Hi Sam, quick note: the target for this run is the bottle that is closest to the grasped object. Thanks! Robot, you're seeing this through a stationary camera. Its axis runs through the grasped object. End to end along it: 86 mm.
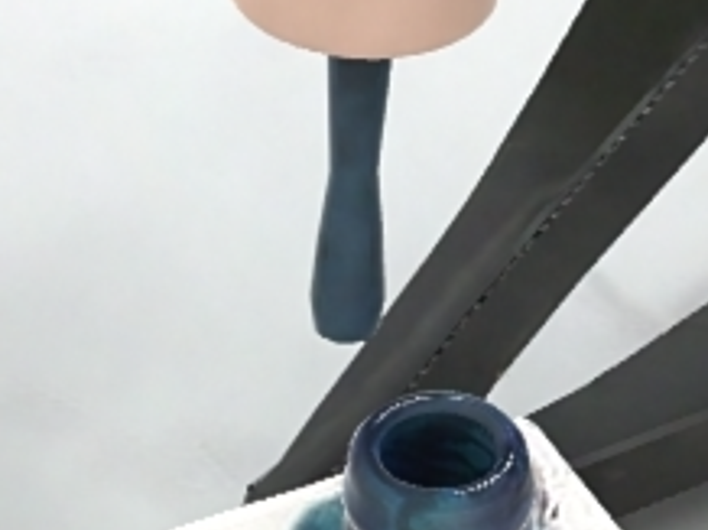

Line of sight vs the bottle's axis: 49 degrees
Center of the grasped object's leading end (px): [345, 336]
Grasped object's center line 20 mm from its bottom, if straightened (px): [337, 68]
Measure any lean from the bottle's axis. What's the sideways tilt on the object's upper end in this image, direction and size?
Right, 4°
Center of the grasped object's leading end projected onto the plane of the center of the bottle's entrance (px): [346, 398]
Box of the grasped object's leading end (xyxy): [310, 315, 379, 357]
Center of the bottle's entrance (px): [438, 443]
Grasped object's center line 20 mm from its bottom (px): [358, 64]
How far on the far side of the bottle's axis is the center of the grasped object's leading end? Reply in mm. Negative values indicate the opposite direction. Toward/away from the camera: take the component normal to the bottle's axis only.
4.5
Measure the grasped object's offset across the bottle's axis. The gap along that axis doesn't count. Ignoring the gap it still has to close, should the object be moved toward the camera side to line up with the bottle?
Yes
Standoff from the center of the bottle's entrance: 5.2 mm
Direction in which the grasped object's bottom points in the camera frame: [-0.06, 0.80, 0.60]
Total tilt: 4 degrees
